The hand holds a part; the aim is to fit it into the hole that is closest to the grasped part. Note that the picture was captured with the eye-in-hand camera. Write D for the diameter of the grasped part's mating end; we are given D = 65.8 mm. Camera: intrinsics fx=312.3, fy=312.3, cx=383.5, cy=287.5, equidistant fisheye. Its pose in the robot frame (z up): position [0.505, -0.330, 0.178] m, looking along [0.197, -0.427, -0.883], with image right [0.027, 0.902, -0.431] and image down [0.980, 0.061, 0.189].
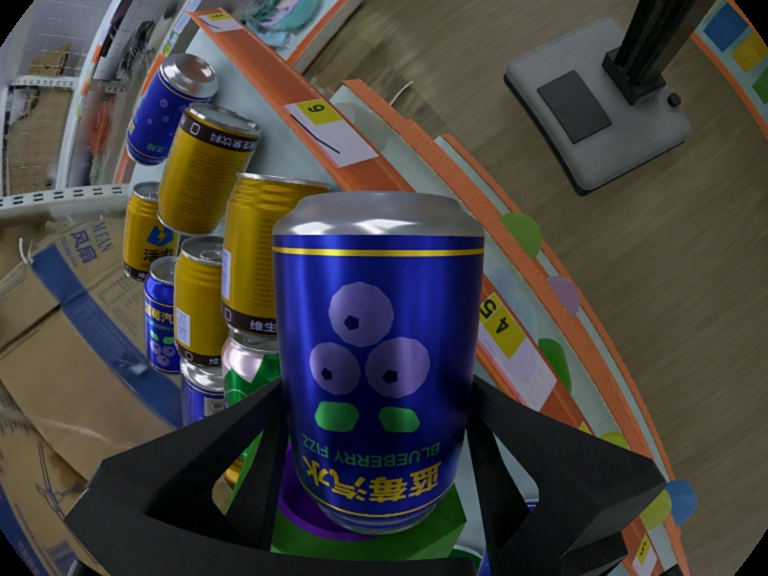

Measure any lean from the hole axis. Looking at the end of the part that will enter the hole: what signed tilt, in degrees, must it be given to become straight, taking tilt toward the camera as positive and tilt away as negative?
-3.7°
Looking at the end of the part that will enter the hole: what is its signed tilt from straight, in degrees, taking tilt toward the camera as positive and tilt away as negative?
3.7°
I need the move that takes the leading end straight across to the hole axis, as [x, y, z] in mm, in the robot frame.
[-2.2, -17.1, -3.9]
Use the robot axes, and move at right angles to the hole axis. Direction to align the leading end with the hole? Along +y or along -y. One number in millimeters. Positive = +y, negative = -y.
-17.1
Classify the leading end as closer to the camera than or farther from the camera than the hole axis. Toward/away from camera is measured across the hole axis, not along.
Closer
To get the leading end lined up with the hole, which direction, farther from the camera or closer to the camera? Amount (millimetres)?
Farther, 10.9 mm
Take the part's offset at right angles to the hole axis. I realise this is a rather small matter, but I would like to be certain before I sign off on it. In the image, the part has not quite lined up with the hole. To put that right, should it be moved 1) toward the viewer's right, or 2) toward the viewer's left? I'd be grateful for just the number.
2
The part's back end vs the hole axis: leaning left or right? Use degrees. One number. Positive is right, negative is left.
-4.5
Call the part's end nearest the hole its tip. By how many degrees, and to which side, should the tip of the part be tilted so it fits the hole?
4.5° to the left
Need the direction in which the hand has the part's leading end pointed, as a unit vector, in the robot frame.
[1.00, -0.03, 0.02]
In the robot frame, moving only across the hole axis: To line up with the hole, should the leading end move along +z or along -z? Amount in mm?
-z, 3.9 mm
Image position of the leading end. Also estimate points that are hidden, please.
[377, 486]
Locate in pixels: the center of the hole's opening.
[347, 475]
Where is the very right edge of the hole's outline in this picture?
[417, 479]
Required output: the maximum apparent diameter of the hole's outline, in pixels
141 px
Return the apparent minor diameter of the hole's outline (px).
101 px
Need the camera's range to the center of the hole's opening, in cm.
15.8 cm
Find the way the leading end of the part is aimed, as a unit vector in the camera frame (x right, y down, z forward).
[-0.01, 0.98, 0.19]
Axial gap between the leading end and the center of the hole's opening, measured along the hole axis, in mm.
6.2 mm
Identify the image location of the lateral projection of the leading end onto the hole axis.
[347, 467]
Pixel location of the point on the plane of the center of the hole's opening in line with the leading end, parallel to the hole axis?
[376, 494]
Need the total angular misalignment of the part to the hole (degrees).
5.8°
